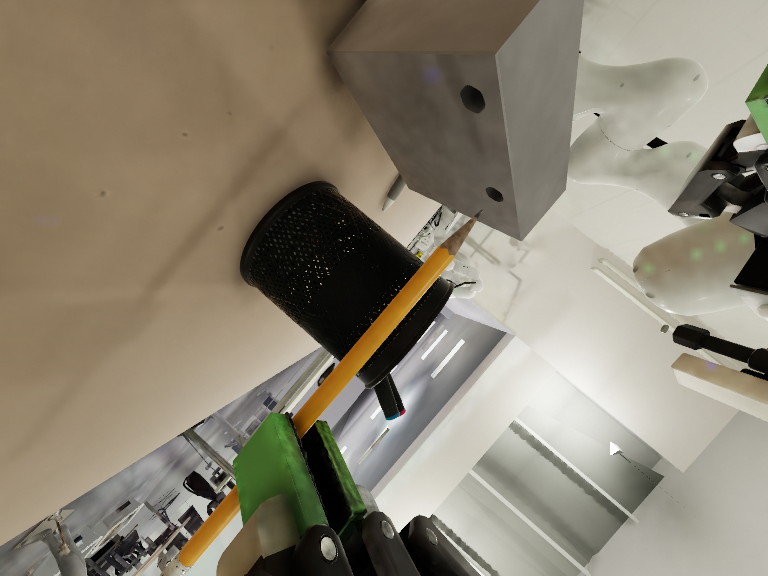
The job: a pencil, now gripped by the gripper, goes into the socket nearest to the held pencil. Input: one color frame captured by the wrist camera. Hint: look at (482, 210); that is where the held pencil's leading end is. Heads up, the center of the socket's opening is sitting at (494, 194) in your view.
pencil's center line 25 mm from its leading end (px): (436, 263)
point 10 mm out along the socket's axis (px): (476, 215)
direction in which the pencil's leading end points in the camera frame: [0.65, -0.76, -0.02]
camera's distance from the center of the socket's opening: 11.3 cm
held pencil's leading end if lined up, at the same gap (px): (479, 212)
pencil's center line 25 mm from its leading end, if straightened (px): (437, 263)
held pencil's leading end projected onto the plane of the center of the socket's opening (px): (497, 192)
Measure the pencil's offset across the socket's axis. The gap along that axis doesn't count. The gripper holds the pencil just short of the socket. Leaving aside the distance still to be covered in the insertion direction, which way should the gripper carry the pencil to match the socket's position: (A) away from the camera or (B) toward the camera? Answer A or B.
A
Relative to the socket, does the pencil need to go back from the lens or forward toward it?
Back from the lens, 2.7 mm.
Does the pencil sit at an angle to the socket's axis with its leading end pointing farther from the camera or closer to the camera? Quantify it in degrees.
0.4° farther
